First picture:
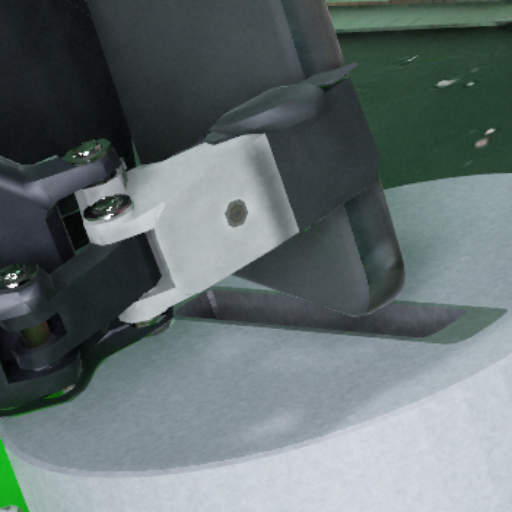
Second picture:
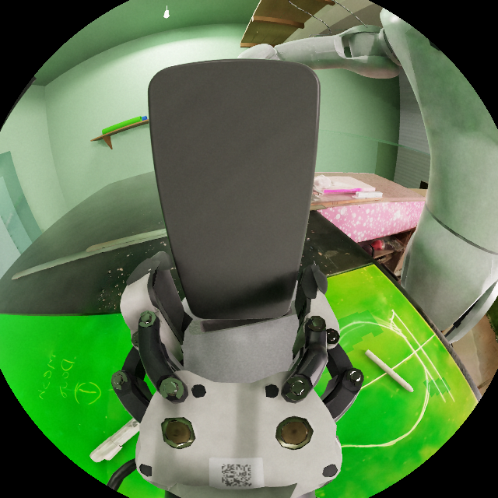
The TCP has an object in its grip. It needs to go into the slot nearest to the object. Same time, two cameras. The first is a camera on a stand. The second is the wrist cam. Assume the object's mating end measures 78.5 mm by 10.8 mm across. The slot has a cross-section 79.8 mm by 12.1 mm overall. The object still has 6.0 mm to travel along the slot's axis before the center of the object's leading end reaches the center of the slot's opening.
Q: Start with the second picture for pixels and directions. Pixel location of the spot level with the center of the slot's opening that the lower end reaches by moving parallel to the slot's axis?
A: [241, 319]
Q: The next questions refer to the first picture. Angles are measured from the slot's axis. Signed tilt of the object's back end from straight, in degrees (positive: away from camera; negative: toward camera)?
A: -3°
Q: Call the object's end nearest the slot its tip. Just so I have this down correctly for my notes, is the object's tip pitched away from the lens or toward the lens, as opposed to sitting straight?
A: Away
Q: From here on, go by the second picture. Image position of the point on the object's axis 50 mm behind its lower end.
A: [237, 269]
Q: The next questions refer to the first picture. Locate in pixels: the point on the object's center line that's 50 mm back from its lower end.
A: [217, 55]
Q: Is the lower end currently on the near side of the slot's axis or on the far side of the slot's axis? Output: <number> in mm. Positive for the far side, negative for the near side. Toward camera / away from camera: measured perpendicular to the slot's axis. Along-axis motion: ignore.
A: 4.1
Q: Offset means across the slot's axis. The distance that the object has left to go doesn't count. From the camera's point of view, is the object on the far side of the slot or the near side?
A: The far side
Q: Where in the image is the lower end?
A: [290, 283]
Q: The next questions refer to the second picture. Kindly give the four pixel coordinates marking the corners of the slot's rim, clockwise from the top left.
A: [199, 321], [288, 303], [293, 313], [200, 332]
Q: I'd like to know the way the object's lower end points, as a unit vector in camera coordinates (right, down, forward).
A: [0.00, 0.82, 0.57]
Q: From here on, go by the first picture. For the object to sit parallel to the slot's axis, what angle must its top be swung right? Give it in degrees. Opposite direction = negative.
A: -1
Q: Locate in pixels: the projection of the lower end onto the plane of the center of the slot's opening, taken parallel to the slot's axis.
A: [300, 310]
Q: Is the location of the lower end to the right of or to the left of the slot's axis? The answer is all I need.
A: Left
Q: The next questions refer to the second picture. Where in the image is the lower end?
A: [240, 315]
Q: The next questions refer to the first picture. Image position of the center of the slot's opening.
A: [313, 312]
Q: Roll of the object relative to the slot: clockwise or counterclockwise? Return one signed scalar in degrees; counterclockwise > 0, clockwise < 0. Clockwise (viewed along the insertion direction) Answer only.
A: -10
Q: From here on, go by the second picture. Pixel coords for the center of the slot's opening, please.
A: [246, 318]
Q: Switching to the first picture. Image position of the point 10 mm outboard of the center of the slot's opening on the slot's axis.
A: [297, 267]
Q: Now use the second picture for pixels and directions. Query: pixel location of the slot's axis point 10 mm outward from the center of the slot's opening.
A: [245, 311]
